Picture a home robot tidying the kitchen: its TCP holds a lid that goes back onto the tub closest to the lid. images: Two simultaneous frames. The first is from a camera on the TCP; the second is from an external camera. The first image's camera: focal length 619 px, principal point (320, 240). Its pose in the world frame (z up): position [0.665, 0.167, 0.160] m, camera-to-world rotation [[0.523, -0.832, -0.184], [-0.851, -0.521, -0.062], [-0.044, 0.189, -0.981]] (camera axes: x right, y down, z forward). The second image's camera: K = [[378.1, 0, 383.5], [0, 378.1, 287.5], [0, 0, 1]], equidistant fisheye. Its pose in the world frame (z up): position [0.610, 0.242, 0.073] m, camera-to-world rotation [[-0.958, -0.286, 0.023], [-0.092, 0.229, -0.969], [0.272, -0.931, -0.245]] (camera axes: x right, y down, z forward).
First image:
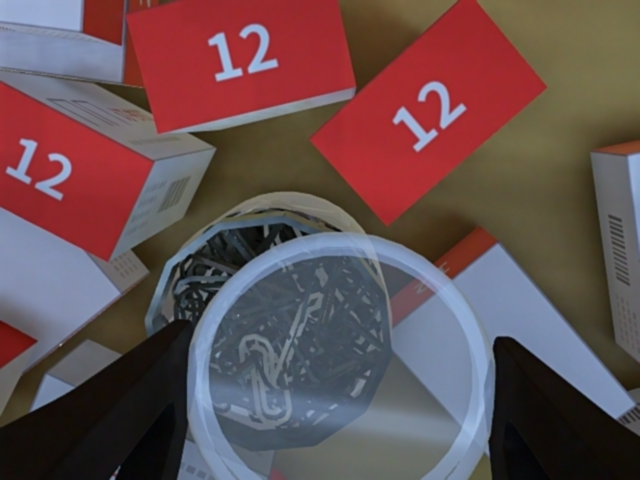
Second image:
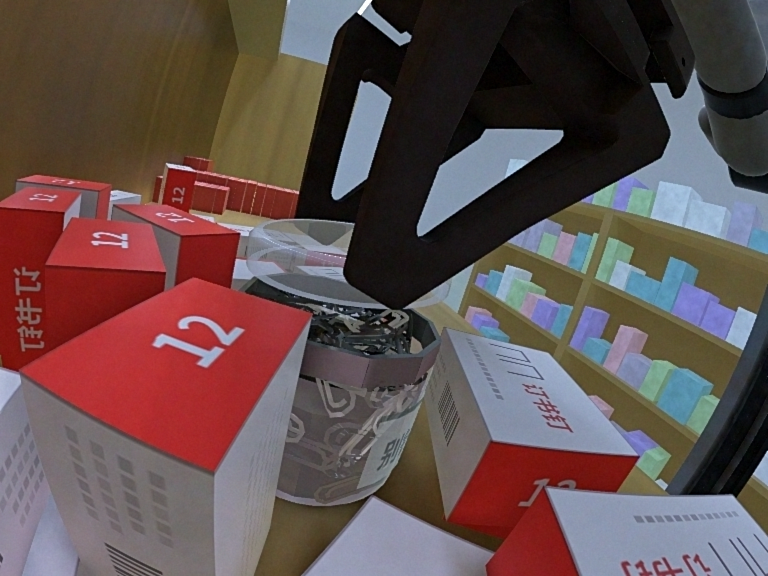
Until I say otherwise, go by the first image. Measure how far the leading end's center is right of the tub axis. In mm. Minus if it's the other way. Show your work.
Leading end at (339, 378), tub at (268, 338)
Gap along the axis ≈ 5.7 mm
Pushed straight on, it lands at (339, 366)
Its miss has a component of 75.9 px right
Scale that way ≈ 5.06 px/mm
Offset = 75.9 / 5.06 = 15.0 mm
Final answer: +15.0

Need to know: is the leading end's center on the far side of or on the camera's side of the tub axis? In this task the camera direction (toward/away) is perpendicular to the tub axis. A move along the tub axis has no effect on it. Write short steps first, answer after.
The first image: leading end at (339, 378), tub at (268, 338)
The second image: leading end at (349, 269), tub at (342, 307)
Let g be the gap along the axis, d the offset away from the first image's camera, and s the offset to the right in the first image
s ≈ 15.0 mm
In the first image it looks 2.4 mm out along the axis: 0.36 g + 0.92 d - 0.16 s = 2.4
In the second image it looks 10.3 mm out along the axis: 0.95 g + 0.08 d + 0.31 s = 10.3
Solving: g = 5.7 mm, d = 3.0 mm
Final answer: Far side

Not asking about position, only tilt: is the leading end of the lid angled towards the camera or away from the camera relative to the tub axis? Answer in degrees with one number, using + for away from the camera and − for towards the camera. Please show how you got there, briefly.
Leading end at (339, 378)
10 mm back along its center line: (339, 395)
If it were straight, that would be at (338, 401)
The difference has a component of 6.0 px towards the camera
At about 5.39 px/mm, that's 6.0 / 5.39 = 1.1 mm
Its tail end leans asin(1.1 / 10) = 6° that way, so its leading end points away from the camera
Final answer: +6
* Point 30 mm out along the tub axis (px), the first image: (242, 407)
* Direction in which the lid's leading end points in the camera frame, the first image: [0.04, -0.08, 1.00]
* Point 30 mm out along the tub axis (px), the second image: (376, 183)
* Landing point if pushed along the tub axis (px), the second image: (343, 289)

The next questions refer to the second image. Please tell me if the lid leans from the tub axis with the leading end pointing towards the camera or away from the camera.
Away
